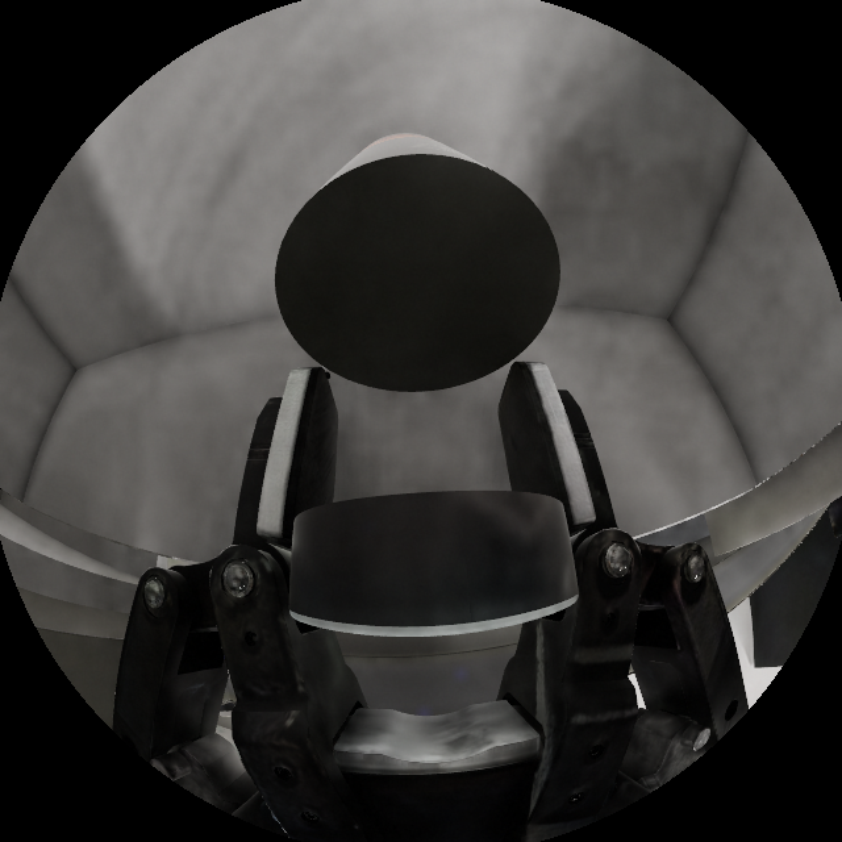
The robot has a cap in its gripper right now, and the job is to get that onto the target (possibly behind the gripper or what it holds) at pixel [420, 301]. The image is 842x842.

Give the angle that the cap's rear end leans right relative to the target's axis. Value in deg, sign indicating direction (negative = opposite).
-1
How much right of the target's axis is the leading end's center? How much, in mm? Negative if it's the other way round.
-2
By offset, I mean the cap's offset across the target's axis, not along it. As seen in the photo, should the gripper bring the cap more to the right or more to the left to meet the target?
It should bring it more to the right.
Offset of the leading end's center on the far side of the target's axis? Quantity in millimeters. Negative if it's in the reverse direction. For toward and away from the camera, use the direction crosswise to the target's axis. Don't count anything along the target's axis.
22
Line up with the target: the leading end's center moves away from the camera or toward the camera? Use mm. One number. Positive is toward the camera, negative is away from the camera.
22
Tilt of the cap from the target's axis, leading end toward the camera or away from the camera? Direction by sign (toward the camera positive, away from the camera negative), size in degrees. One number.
1
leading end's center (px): [429, 532]
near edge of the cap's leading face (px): [422, 492]
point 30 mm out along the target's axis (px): [445, 531]
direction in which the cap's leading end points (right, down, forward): [-0.04, -0.85, 0.53]
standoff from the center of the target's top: 25 mm
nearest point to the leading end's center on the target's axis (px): [440, 479]
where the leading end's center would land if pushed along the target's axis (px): [419, 398]
